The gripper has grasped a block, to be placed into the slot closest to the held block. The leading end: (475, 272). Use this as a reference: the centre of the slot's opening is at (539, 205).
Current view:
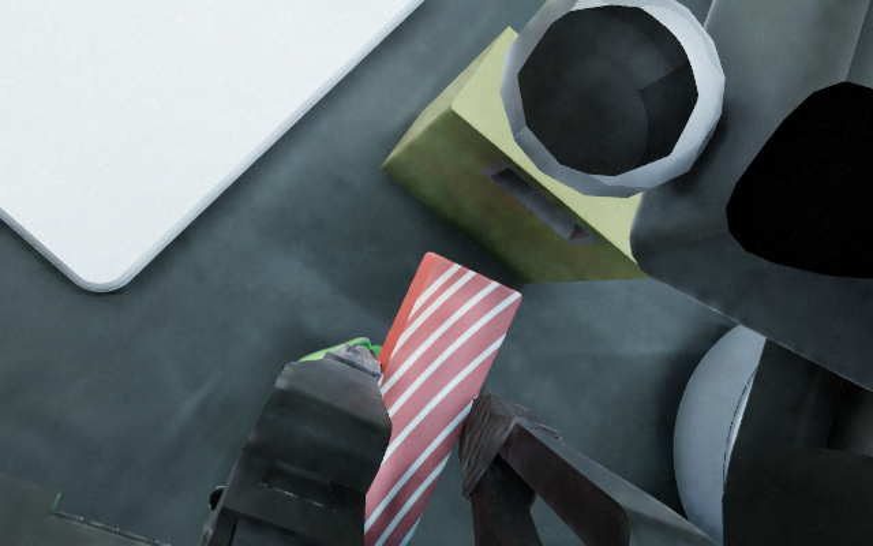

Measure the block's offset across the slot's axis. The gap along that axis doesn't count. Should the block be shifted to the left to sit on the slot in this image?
No
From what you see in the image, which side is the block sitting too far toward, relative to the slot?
The left
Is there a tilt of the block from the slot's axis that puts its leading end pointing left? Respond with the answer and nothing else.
yes
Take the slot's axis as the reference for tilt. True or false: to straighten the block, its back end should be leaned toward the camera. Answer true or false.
true
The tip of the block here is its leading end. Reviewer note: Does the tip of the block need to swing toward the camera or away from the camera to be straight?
The tip needs to swing 13.0° away from the camera.
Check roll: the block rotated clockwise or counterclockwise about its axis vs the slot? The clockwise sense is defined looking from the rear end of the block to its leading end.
clockwise
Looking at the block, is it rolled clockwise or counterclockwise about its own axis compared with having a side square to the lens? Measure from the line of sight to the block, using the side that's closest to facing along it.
clockwise
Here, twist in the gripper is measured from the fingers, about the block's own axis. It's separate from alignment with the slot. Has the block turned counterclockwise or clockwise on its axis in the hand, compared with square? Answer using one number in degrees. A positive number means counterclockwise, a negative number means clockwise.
-5.5
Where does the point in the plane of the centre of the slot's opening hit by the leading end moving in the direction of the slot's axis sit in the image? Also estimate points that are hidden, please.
(526, 197)
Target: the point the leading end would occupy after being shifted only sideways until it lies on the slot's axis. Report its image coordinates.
(488, 281)
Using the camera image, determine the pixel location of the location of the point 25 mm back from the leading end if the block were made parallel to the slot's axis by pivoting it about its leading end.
(421, 351)
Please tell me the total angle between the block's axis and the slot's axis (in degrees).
16.0
